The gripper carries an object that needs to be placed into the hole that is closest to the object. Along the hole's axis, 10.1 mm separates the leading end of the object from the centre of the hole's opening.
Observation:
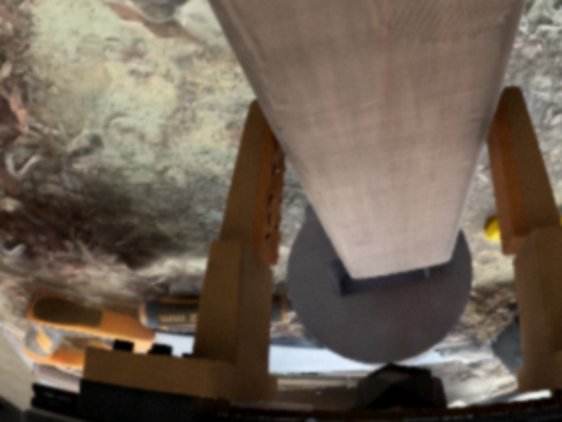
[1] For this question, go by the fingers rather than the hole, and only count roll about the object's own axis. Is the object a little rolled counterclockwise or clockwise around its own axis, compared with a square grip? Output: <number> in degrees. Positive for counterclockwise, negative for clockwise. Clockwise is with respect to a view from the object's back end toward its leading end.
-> 8
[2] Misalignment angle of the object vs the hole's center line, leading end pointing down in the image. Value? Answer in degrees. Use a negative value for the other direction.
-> -1
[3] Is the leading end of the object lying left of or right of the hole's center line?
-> right
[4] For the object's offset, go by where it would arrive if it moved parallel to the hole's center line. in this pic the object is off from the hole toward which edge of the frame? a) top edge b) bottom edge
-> a
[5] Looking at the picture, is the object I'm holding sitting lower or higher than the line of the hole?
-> higher
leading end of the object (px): (399, 257)
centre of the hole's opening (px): (378, 269)
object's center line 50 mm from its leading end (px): (395, 224)
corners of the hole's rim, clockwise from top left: (326, 260), (422, 241), (431, 278), (333, 298)
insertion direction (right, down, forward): [0.05, 0.44, 0.90]
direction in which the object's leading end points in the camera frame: [0.05, 0.43, 0.90]
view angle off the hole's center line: 14 degrees
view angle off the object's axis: 14 degrees
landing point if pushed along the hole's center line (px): (399, 262)
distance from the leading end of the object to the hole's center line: 11.2 mm
